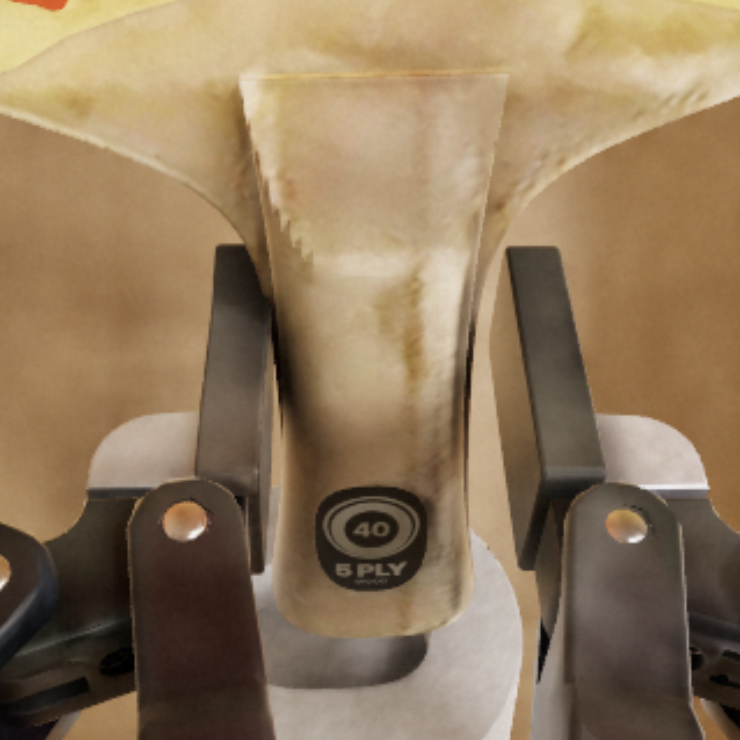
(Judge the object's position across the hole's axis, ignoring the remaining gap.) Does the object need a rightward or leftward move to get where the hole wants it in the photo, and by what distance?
Leftward, 7 mm
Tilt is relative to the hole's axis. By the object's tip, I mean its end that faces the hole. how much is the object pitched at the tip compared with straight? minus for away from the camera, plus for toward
-5°
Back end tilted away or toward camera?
toward
